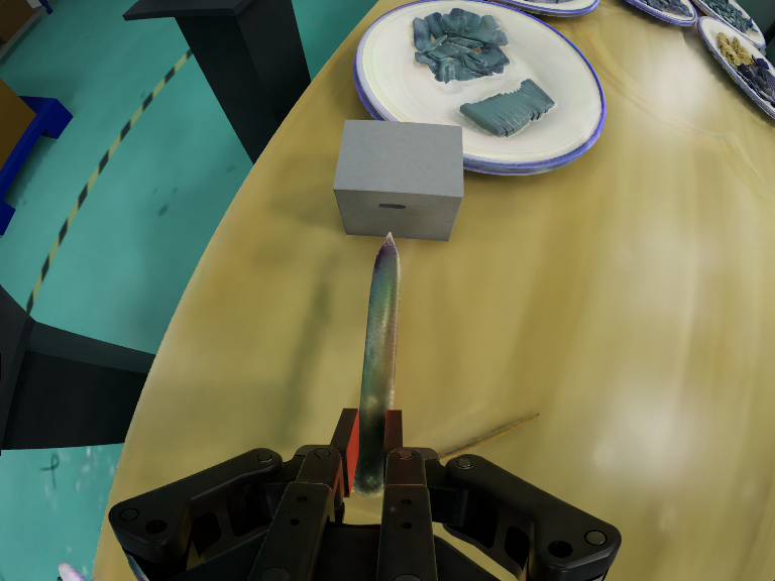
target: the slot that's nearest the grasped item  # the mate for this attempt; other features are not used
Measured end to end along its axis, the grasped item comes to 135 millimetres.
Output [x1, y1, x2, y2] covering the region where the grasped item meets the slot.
[300, 180, 460, 340]
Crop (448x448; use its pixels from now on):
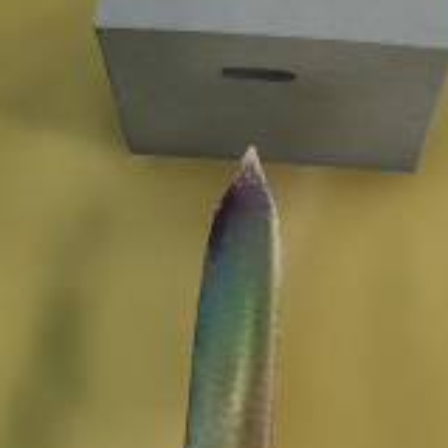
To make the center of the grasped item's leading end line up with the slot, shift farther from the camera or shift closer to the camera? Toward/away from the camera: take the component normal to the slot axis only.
Closer
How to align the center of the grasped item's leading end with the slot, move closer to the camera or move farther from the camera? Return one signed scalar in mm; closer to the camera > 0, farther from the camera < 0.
5.3
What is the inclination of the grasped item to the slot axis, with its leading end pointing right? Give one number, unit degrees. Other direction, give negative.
0
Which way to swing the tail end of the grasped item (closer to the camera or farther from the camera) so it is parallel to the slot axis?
Farther
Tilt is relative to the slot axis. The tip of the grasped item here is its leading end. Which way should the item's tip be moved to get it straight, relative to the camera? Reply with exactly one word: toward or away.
toward
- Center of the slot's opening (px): (257, 74)
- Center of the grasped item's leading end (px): (251, 146)
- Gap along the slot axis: 13.1 mm
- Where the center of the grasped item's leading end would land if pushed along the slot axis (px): (256, 87)
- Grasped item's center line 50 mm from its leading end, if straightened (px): (230, 398)
